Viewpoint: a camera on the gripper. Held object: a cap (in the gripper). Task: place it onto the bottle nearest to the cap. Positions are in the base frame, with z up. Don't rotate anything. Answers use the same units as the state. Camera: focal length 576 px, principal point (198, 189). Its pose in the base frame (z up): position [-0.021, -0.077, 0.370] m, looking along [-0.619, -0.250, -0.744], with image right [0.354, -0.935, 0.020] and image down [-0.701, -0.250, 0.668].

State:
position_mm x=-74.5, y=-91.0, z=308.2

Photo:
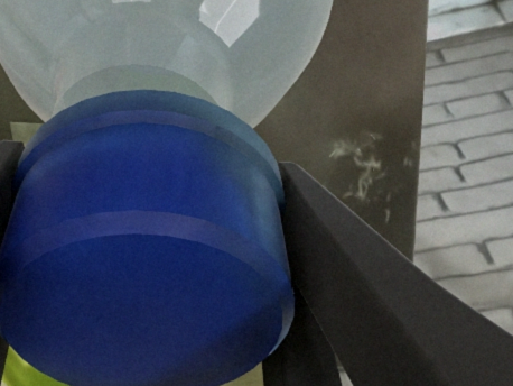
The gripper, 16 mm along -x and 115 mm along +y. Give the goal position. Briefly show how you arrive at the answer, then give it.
Now at x=-74.5, y=-91.0, z=308.2
Move by x=-16.0, y=115.0, z=0.0
x: -74.5 - 16.0 = -90.5
y: -91.0 + 115.0 = 24.0
z: 308.2 + 0.0 = 308.2
So: x=-90.5, y=24.0, z=308.2
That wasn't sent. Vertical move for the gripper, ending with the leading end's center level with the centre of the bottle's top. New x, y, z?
x=-74.5, y=-91.0, z=297.9
